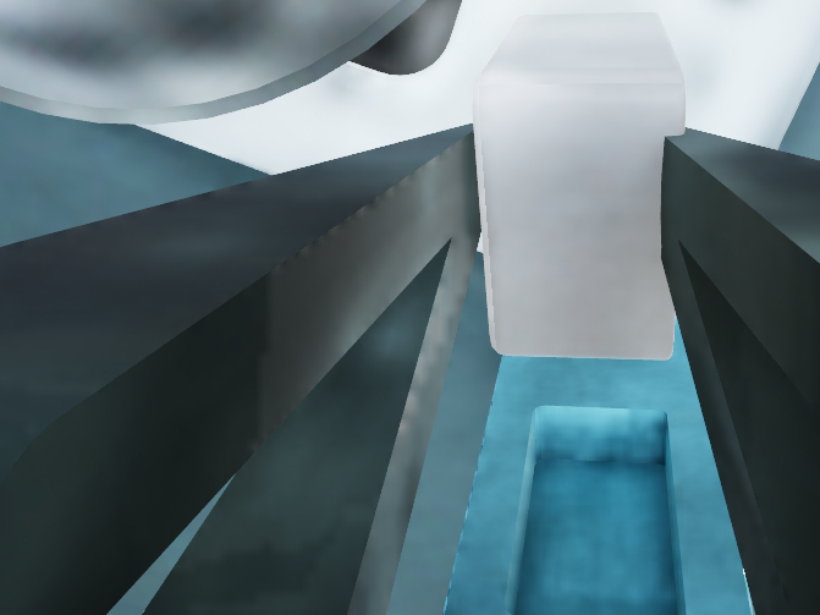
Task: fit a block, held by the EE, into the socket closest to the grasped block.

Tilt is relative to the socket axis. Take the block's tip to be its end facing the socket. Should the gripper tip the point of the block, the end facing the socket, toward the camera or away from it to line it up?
Toward the camera
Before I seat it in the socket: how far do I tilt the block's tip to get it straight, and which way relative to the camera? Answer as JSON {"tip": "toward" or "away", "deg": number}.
{"tip": "toward", "deg": 4}
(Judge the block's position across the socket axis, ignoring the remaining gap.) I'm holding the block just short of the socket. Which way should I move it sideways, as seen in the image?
Right.
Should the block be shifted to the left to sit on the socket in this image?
No
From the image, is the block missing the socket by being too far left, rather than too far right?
Yes
